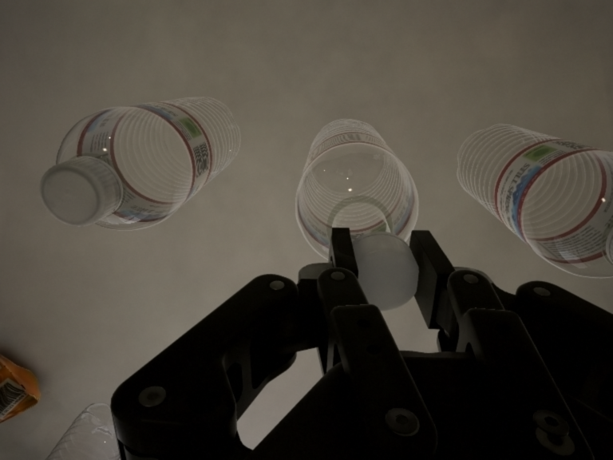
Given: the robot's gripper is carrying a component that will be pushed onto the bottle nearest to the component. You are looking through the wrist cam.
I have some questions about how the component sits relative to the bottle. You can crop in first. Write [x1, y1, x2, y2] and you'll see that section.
[300, 160, 470, 330]
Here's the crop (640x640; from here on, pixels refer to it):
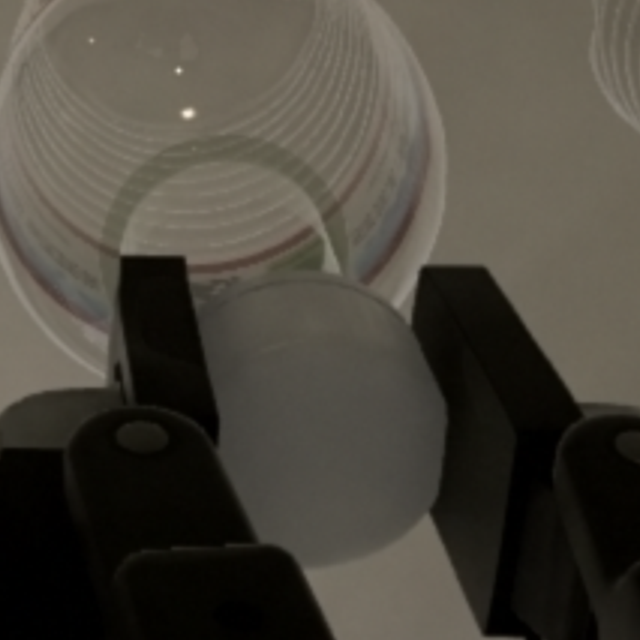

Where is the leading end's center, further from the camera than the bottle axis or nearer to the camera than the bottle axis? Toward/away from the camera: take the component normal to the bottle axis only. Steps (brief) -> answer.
Leading end at [291, 389], bottle at [223, 258]
Gap along the axis ≈ 20.5 mm
Pushed straight on, it lands at [273, 317]
Its miss has a component of 67.5 px further from the camera
Scale that way ≈ 7.83 px/mm
Offset = 67.5 / 7.83 = 8.6 mm
Answer: Further

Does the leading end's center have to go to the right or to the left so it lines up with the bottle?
Left

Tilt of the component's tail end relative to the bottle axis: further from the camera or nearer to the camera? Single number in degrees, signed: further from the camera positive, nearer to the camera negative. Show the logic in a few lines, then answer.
Leading end at [291, 389]
10 mm back along its center line: [306, 434]
If it were straight, that would be at [301, 430]
The difference has a component of 5.3 px further from the camera
At about 8.87 px/mm, that's 5.3 / 8.87 = 0.6 mm
Its tail end leans asin(0.6 / 10) = 3° that way, so its leading end points nearer to the camera
Answer: 3

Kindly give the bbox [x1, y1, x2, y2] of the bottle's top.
[97, 138, 350, 373]

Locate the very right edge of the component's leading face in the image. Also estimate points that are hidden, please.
[422, 360]

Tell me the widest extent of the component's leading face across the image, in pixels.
266

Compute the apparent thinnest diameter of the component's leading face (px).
227

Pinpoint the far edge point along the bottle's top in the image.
[248, 371]

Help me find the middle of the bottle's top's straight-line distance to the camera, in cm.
18.7 cm

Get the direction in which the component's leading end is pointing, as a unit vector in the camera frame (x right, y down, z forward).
[0.00, -0.39, 0.92]

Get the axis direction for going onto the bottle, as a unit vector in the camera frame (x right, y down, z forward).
[0.06, -0.34, 0.94]
